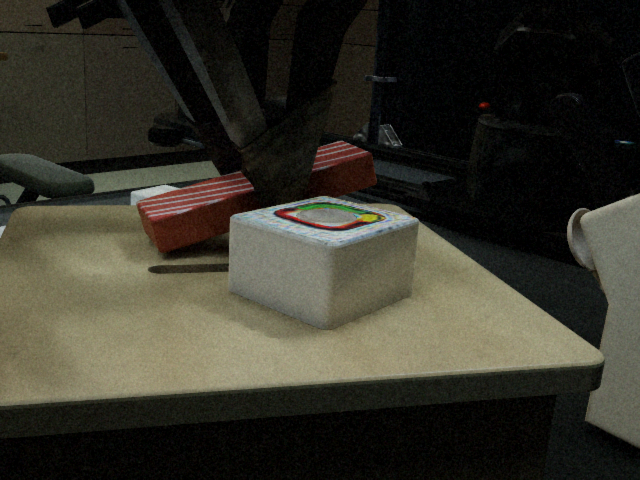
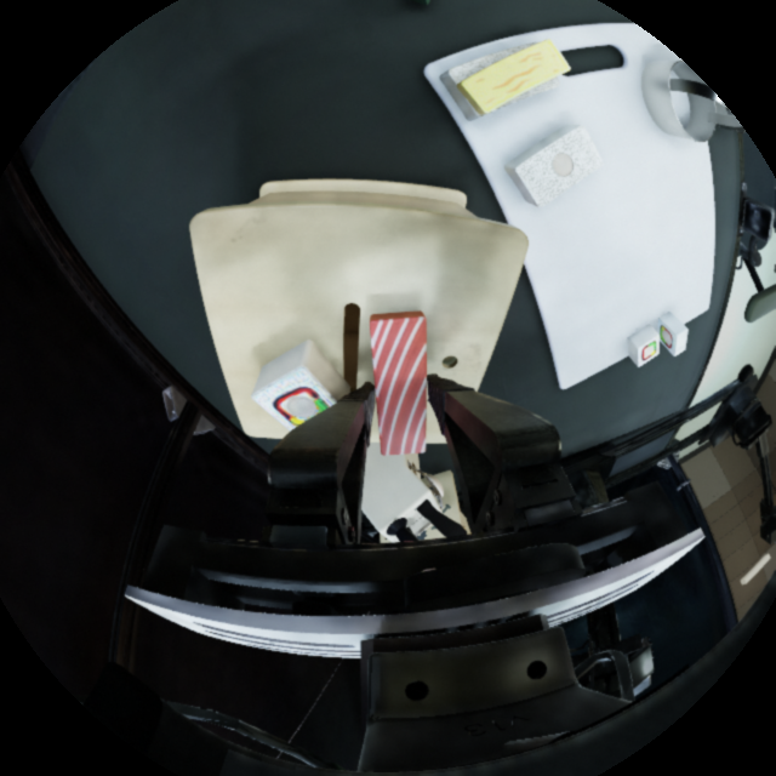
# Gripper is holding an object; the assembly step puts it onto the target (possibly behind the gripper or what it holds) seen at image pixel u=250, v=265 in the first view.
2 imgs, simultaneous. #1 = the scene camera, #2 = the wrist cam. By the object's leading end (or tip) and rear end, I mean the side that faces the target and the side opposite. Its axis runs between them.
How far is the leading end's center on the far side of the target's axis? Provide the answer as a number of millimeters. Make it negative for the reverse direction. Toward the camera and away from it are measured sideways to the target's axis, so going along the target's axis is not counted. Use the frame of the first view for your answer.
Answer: 25.7
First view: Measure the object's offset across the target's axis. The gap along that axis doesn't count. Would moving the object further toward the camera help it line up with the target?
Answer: Yes
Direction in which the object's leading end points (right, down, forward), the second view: [-0.03, -0.48, 0.87]
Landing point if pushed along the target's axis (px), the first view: (260, 241)
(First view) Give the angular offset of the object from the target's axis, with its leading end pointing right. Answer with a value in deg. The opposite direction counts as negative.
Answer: 14
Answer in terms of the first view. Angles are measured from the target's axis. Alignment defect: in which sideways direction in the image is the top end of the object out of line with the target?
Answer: Left
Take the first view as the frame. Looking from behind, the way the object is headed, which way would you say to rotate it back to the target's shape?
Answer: Clockwise.
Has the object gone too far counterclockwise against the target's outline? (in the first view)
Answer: Yes
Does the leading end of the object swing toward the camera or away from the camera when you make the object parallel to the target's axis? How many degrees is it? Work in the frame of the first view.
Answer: 5 degrees toward
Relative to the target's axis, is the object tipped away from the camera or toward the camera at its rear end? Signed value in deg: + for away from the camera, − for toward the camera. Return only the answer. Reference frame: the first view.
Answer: -5
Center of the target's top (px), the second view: (351, 355)
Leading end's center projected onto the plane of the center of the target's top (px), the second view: (398, 369)
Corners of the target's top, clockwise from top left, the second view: (185, 214), (535, 233), (455, 444), (245, 437)
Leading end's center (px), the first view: (261, 208)
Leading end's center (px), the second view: (399, 384)
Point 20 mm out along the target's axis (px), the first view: (252, 201)
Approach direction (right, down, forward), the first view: [-0.06, 0.96, 0.29]
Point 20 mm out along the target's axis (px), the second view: (350, 382)
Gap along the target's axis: 11.3 mm
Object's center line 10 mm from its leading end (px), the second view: (401, 394)
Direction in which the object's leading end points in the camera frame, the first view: [0.18, 0.91, 0.39]
